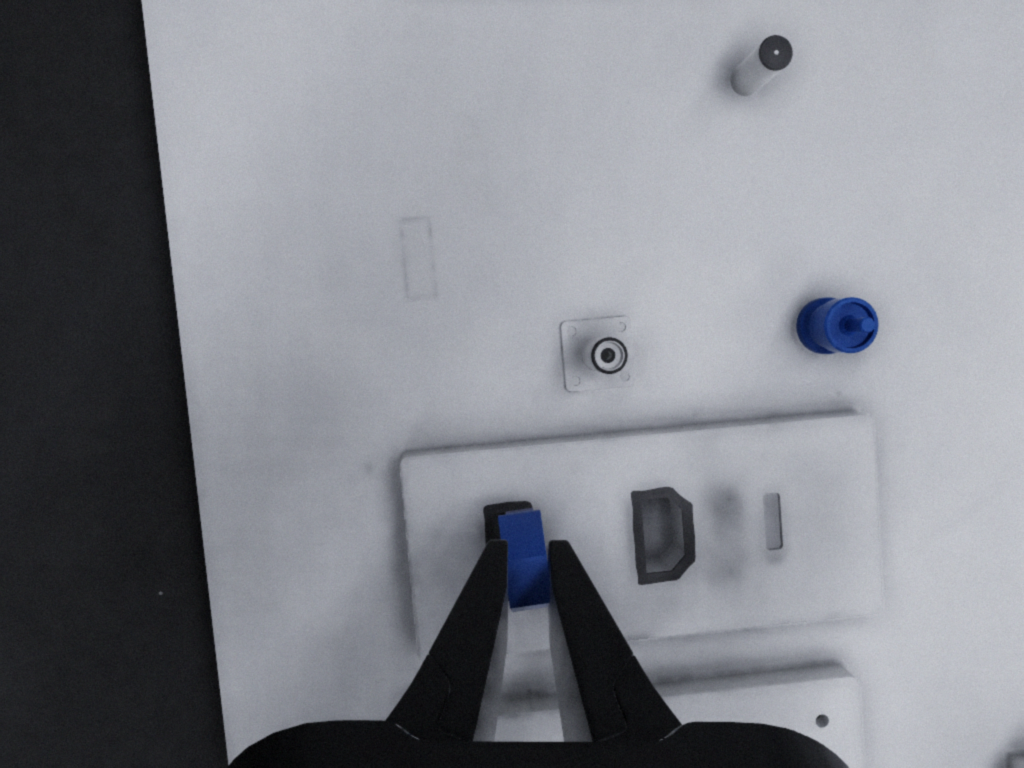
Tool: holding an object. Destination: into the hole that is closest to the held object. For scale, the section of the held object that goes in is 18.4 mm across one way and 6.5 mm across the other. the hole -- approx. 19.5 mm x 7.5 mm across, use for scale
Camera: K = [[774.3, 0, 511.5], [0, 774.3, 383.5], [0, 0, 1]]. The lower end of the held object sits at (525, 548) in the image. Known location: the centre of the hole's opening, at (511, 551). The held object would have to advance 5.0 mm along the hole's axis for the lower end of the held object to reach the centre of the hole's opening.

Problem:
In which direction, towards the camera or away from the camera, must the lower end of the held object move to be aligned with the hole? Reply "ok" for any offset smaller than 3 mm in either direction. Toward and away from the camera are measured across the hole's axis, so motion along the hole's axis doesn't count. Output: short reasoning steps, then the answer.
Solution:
Leading end at (525, 548), hole at (511, 551)
Gap along the axis ≈ 5.0 mm
Pushed straight in, it lands at (523, 542)
Its miss has a component of 5.8 px towards the camera
Scale that way ≈ 4.07 px/mm
Offset = 5.8 / 4.07 = 1.4 mm
Answer: ok
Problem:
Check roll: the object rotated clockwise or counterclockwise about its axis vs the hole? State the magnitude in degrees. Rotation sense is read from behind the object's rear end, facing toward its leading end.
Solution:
Counterclockwise, 4°
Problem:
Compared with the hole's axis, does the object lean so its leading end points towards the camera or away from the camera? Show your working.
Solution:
If it were straight, the object would be seen about 16° from end-on
It's seen about 14° from end-on
Its rear end leans 16 - 14 = 2° towards the camera, so its leading end points away from the camera
Answer: Away
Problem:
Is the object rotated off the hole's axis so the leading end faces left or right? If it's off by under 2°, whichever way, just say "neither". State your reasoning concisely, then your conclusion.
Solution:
Leading end at (525, 548)
20 mm back along its center line: (527, 572)
If it were straight, that would be at (532, 574)
The difference has a component of 4.6 px left
At about 4.79 px/mm, that's 4.6 / 4.79 = 1.0 mm
Its rear end leans asin(1.0 / 20) = 3° that way, so its leading end points right
Answer: Right
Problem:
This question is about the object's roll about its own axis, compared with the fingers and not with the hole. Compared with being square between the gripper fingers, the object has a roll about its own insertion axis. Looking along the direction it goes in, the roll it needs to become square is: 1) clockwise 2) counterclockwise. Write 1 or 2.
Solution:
1
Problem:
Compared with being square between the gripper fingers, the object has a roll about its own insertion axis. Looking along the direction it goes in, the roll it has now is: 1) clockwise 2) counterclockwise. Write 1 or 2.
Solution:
2
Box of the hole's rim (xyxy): [492, 510, 530, 592]
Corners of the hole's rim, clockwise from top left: (492, 513), (523, 510), (530, 589), (499, 592)
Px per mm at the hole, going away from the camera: 4.1
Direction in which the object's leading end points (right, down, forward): [0.00, -0.04, 1.00]
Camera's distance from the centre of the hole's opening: 19.1 cm
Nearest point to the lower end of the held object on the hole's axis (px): (512, 557)
